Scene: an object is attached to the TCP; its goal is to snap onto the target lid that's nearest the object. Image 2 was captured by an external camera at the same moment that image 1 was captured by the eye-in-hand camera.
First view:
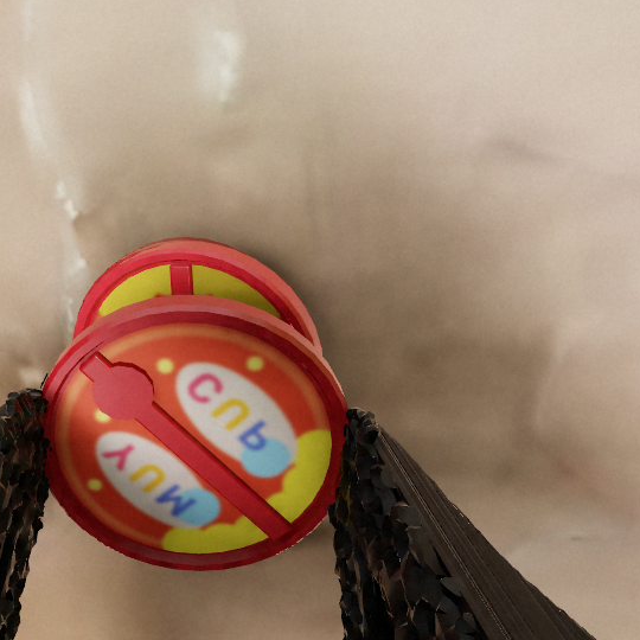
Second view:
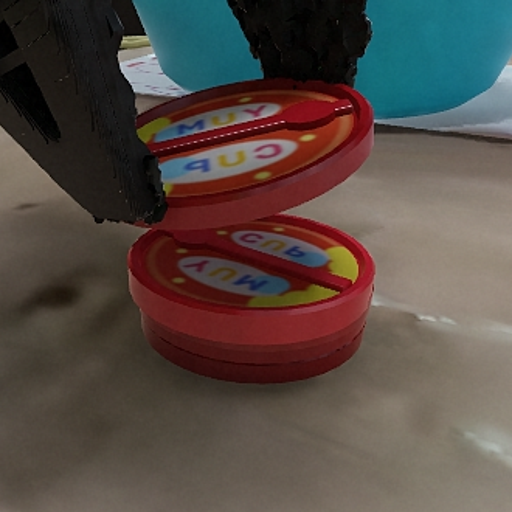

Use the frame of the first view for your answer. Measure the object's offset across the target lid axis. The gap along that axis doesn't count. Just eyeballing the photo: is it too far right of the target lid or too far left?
It's too far right.
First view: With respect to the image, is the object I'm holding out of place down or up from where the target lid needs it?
down
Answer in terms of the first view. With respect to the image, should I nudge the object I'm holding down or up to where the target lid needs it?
up
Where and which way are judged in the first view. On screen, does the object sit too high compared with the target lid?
No
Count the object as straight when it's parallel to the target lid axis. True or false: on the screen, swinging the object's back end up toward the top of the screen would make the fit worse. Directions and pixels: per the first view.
False
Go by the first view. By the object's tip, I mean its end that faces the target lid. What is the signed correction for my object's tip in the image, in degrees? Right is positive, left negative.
14.4°
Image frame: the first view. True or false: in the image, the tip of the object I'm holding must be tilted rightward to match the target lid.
True
